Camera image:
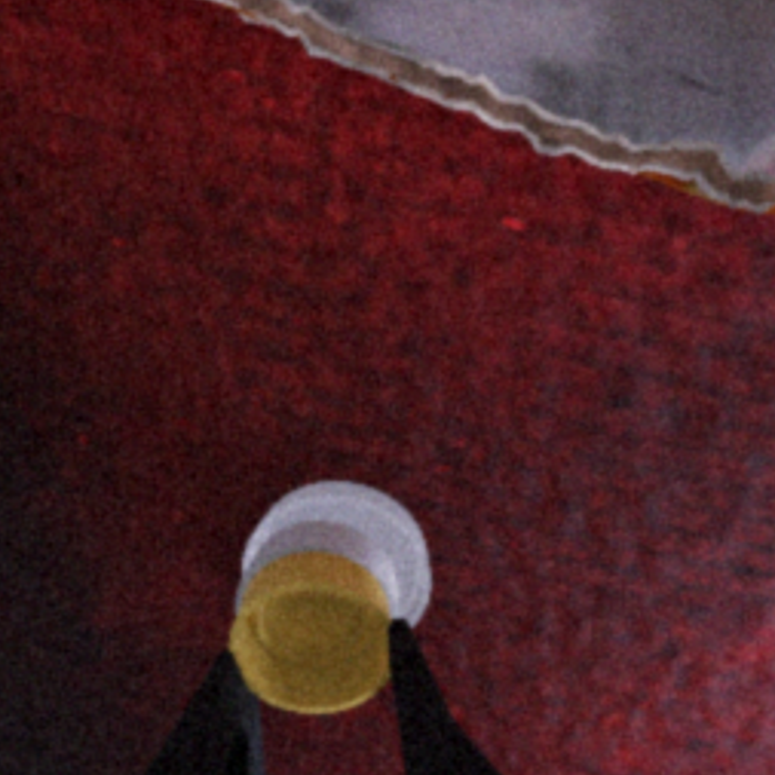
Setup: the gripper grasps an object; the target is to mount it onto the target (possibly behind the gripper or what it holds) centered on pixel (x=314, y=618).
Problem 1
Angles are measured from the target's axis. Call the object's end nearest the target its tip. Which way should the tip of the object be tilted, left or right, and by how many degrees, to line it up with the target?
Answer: Right, 6 degrees
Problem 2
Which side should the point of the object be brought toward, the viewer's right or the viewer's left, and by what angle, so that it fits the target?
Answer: The viewer's right, 6°
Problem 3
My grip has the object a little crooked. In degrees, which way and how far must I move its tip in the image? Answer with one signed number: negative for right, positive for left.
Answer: -6°
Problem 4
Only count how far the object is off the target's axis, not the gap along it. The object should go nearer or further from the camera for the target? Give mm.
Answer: Further, 5.0 mm.
